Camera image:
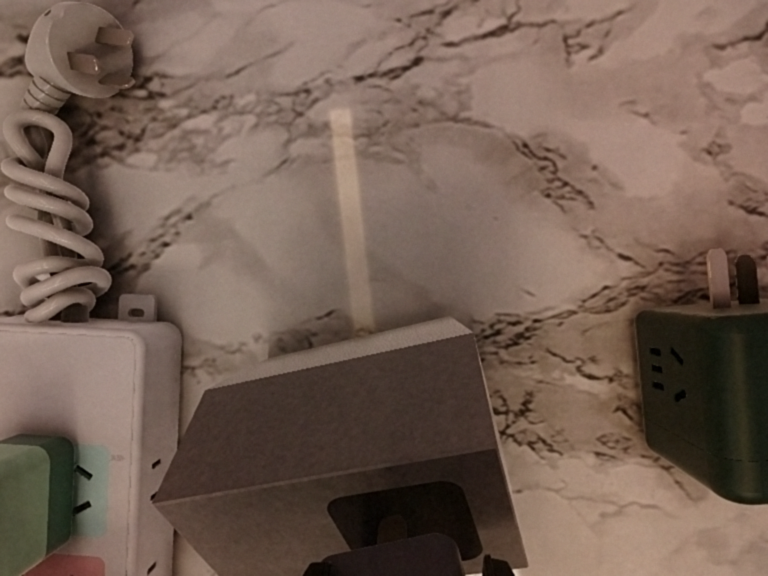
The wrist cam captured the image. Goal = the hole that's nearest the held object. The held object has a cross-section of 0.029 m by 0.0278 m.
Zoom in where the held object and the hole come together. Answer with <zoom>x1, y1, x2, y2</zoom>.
<zoom>250, 236, 590, 576</zoom>
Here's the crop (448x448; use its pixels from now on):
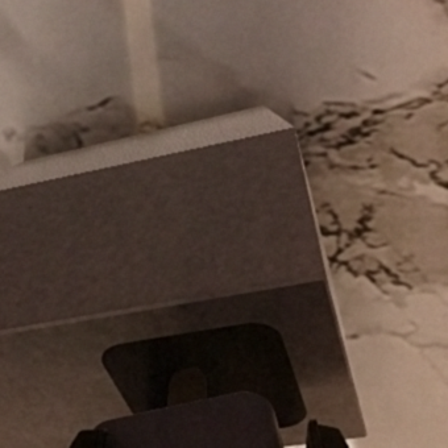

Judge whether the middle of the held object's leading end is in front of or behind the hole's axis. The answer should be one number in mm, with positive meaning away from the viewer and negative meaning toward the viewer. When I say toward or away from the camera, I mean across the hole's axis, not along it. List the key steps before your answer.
Leading end at x=196, y=401, hole at x=207, y=388
Gap along the axis ≈ 4.9 mm
Pushed straight in, it lands at x=196, y=374
Its miss has a component of 13.2 px toward the viewer
Scale that way ≈ 3.15 px/mm
Offset = 13.2 / 3.15 = 4.2 mm
Answer: -4.2

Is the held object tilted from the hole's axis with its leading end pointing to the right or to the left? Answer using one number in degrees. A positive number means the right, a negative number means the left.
-1

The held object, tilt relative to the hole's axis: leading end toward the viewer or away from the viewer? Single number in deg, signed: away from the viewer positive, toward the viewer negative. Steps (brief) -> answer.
If it were straight, the held object would be seen about 61° from end-on
It's seen about 42° from end-on
Its back end leans 61 - 42 = 19° toward the viewer, so its leading end points away from the viewer
Answer: 19

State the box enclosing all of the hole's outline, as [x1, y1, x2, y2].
[92, 318, 311, 445]

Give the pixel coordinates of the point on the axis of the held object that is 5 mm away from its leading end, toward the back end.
x=197, y=424

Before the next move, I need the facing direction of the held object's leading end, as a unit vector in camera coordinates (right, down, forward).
[0.02, -0.25, 0.97]

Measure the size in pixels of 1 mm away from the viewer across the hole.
3.1

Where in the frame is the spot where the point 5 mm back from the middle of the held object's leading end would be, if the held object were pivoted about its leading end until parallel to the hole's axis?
x=196, y=430
